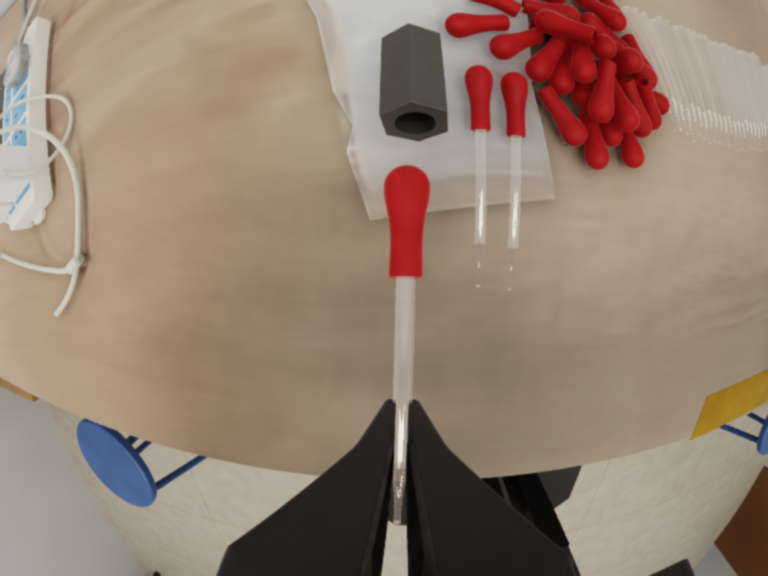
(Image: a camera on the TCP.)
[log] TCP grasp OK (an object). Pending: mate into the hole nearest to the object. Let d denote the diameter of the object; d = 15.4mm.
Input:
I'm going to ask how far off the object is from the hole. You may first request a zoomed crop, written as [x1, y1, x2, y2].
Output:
[240, 50, 610, 420]
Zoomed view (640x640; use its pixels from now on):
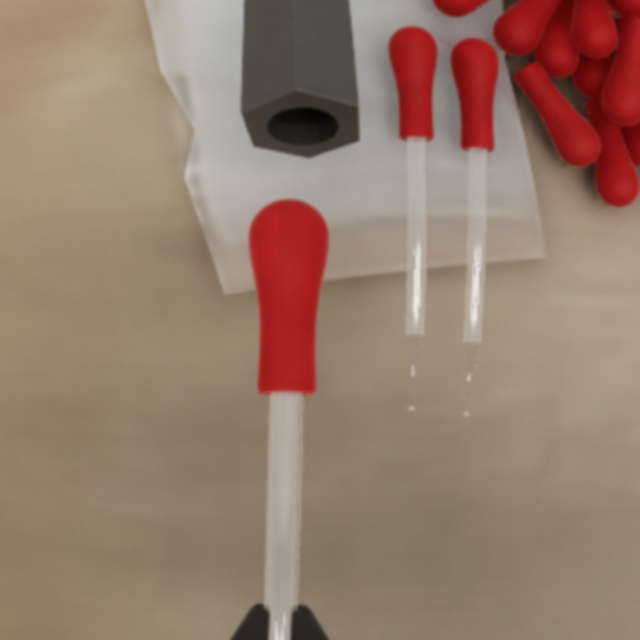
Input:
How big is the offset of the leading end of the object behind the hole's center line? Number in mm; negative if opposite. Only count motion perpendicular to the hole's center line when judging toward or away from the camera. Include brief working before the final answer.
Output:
Leading end at (289, 202), hole at (302, 127)
Gap along the axis ≈ 24.1 mm
Pushed straight in, it lands at (288, 103)
Its miss has a component of 23.8 px toward the viewer
Scale that way ≈ 2.5 px/mm
Offset = 23.8 / 2.5 = 9.5 mm
Answer: -9.5
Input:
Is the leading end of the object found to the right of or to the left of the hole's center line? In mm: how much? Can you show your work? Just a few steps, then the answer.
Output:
Leading end at (289, 202), hole at (302, 127)
Gap along the axis ≈ 24.1 mm
Pushed straight in, it lands at (288, 103)
Its miss has a component of 14.2 px to the left
Scale that way ≈ 4.61 px/mm
Offset = 14.2 / 4.61 = 3.1 mm
Answer: 3.1 mm left
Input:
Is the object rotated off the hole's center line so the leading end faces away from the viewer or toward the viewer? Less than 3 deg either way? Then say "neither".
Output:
neither
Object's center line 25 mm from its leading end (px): (287, 326)
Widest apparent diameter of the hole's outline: 72 px
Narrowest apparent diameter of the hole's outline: 38 px
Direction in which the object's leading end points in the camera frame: [0.03, -1.00, 0.09]
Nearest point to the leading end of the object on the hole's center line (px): (304, 222)
